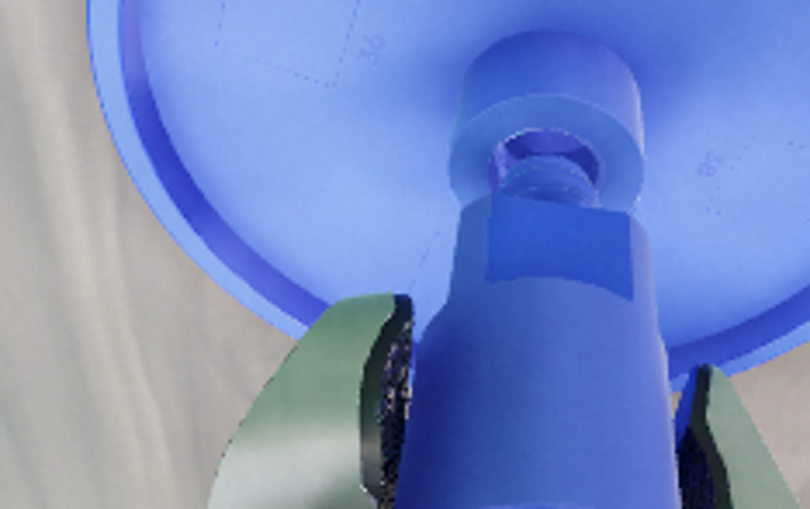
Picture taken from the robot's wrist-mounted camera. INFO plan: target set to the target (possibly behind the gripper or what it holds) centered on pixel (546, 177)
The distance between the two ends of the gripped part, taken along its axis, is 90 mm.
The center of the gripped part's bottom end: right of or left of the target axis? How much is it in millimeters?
right, 0.4 mm

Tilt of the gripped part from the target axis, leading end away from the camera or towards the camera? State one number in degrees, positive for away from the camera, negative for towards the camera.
1

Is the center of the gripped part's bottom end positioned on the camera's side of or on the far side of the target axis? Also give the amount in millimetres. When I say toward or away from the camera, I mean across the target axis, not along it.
camera's side, 5.5 mm

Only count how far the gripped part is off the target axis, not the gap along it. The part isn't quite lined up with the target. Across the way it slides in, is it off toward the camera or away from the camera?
toward

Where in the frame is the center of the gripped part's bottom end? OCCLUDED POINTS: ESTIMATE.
(547, 184)

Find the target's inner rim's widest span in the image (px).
118 px

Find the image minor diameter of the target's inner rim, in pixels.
90 px

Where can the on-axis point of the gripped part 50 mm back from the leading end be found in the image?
(542, 367)

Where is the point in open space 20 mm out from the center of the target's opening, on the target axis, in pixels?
(543, 239)

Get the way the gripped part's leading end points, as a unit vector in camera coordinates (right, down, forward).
[-0.01, -0.68, 0.74]

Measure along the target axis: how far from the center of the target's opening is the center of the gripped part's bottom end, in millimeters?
8.8 mm

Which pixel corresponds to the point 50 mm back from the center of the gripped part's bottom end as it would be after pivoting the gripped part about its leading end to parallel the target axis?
(540, 369)

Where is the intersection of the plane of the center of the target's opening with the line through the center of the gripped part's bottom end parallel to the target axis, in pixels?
(548, 158)
